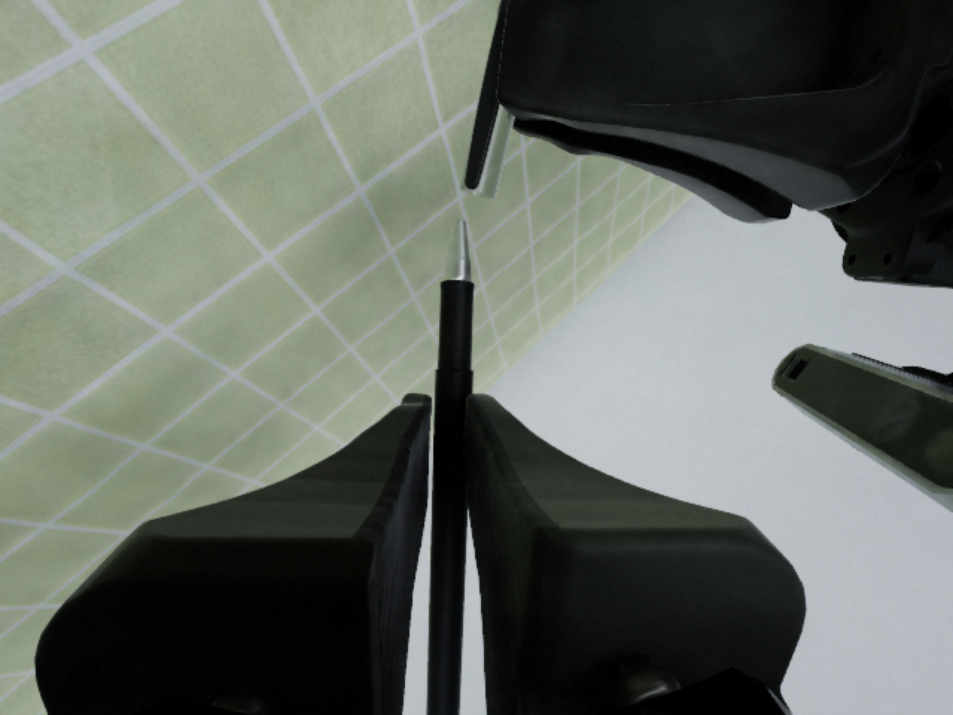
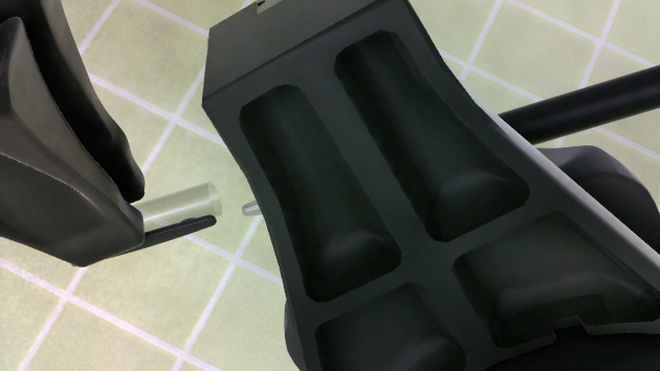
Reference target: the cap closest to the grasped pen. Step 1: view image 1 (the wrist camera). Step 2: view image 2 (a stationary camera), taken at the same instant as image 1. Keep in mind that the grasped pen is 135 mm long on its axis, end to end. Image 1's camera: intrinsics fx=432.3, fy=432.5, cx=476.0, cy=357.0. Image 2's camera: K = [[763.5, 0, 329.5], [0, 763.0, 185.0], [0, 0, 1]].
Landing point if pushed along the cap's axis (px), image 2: (217,219)
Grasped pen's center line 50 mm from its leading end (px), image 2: (418,159)
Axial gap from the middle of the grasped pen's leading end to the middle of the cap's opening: 7.6 mm
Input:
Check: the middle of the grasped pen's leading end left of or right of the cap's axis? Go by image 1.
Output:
Left
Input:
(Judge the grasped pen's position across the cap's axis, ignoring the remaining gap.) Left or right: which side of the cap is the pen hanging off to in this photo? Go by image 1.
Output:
left
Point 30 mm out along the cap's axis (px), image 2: (321,166)
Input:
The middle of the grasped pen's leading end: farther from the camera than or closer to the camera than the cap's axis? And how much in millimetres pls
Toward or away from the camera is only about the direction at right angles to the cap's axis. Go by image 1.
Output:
Closer, 5.5 mm
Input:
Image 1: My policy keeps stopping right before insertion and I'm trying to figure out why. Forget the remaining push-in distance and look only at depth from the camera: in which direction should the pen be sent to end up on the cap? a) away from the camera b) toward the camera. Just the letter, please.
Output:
a
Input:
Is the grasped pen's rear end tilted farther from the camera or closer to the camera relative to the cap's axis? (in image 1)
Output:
Closer
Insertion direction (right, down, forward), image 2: [-0.95, 0.28, 0.13]
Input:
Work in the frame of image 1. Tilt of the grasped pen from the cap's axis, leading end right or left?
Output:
Left
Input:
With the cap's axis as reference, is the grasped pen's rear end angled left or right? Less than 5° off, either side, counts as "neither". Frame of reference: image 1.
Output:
Right
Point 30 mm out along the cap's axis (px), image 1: (451,308)
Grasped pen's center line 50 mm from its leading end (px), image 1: (452,423)
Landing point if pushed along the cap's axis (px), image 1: (466,188)
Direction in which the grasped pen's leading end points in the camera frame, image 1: [0.03, -1.00, 0.01]
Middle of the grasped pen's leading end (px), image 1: (459,220)
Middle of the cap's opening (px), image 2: (215,198)
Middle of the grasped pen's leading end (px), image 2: (244,211)
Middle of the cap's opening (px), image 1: (477,194)
